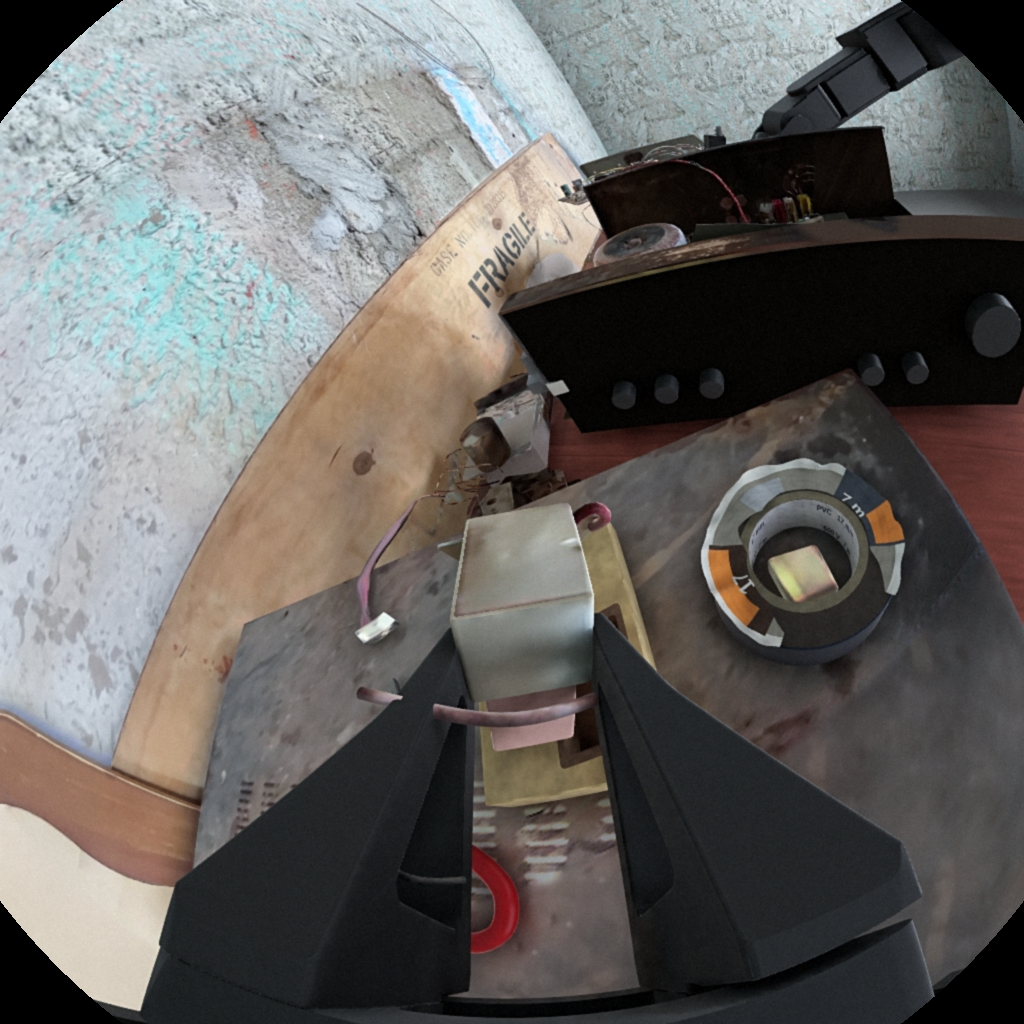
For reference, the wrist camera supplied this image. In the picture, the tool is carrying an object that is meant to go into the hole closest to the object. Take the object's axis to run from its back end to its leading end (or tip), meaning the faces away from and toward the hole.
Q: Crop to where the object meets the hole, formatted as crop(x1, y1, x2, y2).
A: crop(300, 500, 710, 910)
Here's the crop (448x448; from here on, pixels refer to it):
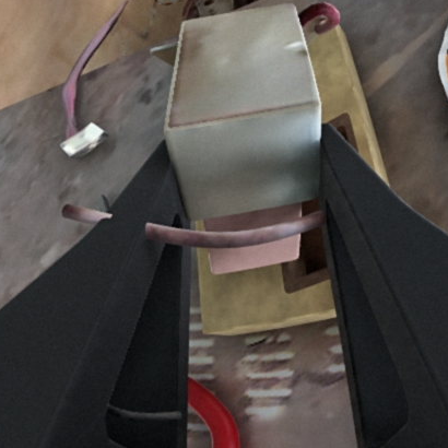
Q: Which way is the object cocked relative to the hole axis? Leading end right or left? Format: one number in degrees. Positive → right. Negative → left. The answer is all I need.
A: -21
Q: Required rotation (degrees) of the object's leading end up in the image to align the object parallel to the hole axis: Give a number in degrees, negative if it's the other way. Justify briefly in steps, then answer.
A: Leading end at [253, 212]
30 mm back along its center line: [241, 129]
If it were straight, that would be at [188, 177]
The difference has a component of 45.7 px up in the image
At about 4.17 px/mm, that's 45.7 / 4.17 = 11.0 mm
Its back end leans asin(11.0 / 30) = 22° that way, so its leading end points down in the image
Final answer: 22
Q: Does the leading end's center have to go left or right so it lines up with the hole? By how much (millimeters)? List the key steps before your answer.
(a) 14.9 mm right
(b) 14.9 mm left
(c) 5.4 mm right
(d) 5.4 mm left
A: Leading end at [253, 212], hole at [319, 200]
Gap along the axis ≈ 9.8 mm
Pushed straight in, it lands at [269, 220]
Its miss has a component of 51.2 px left
Scale that way ≈ 3.43 px/mm
Offset = 51.2 / 3.43 = 14.9 mm
Final answer: a
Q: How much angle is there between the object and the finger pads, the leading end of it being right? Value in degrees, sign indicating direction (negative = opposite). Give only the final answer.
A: 0
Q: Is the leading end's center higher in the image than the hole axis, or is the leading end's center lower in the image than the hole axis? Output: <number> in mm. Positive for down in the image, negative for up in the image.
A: 3.0
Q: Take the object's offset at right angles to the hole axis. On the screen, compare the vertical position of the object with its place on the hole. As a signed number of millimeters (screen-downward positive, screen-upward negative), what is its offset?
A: +3.0 mm
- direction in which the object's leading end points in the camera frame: [0.12, 0.88, 0.47]
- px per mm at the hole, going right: 3.5
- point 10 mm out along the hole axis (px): [305, 191]
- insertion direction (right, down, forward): [0.50, 0.56, 0.66]
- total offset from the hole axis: 15.3 mm
